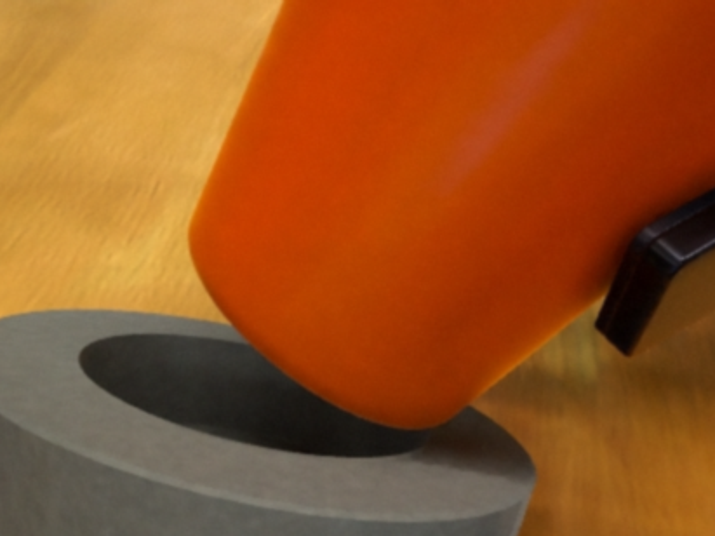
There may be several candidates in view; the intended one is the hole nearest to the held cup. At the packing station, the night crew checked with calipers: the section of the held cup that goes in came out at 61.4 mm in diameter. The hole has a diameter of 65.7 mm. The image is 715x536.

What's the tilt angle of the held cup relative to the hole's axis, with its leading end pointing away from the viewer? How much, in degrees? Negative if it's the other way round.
14

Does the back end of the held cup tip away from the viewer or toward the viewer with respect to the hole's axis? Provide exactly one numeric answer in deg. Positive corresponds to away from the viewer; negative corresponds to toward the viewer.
-14

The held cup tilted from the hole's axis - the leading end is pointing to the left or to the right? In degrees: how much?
22° left

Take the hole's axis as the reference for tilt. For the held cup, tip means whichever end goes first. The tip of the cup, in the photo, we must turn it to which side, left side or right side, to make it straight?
right

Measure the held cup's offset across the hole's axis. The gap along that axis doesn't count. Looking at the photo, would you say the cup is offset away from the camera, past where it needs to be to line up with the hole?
No

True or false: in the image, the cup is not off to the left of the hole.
True

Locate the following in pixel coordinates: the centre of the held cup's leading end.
(319, 324)

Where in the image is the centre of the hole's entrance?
(260, 386)

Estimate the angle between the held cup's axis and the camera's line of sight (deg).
69

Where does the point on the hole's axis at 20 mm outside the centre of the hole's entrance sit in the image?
(283, 281)

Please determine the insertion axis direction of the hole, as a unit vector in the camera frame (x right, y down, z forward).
[-0.23, 0.93, 0.29]

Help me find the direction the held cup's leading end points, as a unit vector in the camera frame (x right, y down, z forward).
[-0.56, 0.69, 0.45]

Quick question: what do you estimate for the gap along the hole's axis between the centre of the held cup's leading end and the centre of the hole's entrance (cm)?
1.4

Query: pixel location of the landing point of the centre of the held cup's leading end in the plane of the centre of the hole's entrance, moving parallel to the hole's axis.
(300, 399)

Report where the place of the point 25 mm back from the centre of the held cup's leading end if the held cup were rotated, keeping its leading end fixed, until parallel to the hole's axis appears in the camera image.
(353, 182)
